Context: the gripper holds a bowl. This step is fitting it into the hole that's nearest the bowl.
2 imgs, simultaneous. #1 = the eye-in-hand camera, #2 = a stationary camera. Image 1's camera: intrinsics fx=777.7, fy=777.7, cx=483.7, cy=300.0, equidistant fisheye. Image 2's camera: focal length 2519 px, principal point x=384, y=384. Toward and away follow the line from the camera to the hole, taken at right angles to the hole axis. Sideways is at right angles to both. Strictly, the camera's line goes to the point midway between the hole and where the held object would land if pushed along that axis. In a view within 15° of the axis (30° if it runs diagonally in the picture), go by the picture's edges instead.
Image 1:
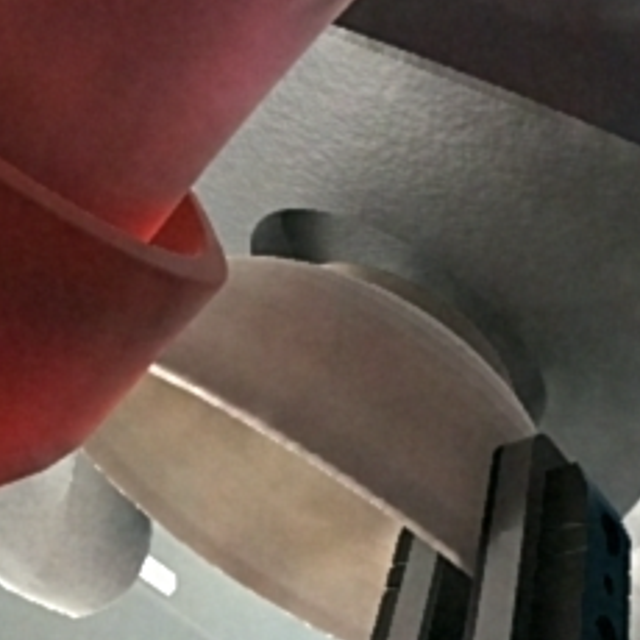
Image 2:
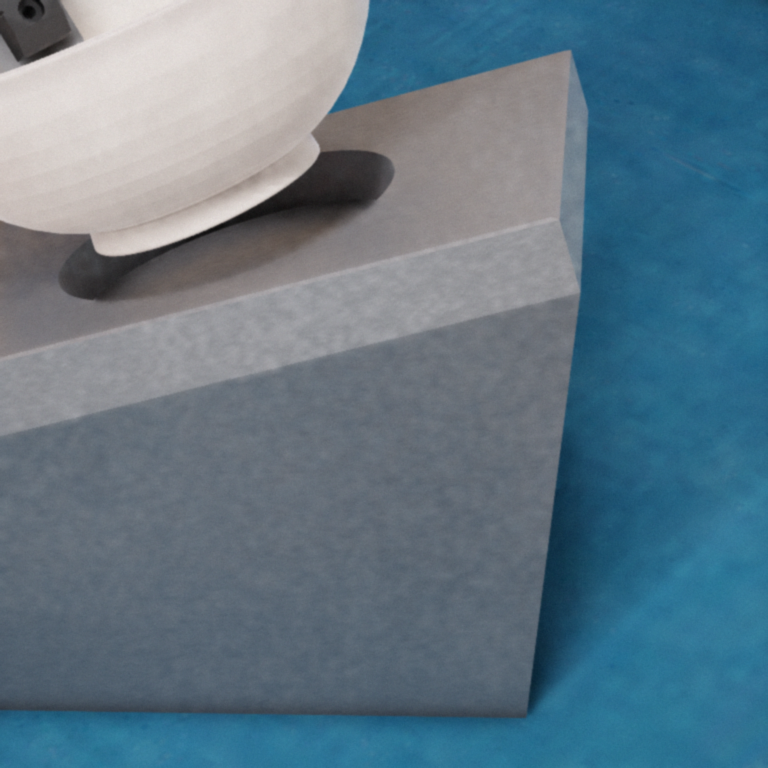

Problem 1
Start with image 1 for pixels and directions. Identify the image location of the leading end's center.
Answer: x=401, y=356
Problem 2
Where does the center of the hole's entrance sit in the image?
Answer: x=392, y=338
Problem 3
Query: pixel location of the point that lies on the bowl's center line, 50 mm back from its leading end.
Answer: x=282, y=543
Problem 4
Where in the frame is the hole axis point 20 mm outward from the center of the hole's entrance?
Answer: x=347, y=406
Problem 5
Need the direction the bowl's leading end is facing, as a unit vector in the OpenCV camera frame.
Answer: [0.42, -0.69, 0.59]
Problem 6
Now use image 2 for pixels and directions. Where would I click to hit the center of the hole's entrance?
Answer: x=227, y=222
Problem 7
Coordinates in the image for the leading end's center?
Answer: x=208, y=198
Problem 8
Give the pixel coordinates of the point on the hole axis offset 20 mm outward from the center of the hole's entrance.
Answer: x=199, y=140
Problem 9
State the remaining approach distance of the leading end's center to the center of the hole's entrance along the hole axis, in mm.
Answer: 5 mm
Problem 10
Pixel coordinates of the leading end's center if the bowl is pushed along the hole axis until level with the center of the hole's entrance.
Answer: x=214, y=218
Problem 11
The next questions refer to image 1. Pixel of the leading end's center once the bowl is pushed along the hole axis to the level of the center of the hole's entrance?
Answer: x=412, y=339
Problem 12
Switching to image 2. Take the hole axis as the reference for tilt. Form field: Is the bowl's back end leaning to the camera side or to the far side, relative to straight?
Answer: The back end leans 3° to the far side.
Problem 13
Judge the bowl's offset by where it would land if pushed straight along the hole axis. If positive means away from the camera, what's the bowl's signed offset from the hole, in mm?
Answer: +6 mm
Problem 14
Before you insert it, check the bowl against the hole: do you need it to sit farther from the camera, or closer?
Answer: Closer
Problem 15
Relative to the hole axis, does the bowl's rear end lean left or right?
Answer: left
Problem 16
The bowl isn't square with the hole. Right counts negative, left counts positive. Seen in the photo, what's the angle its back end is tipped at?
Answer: 5°
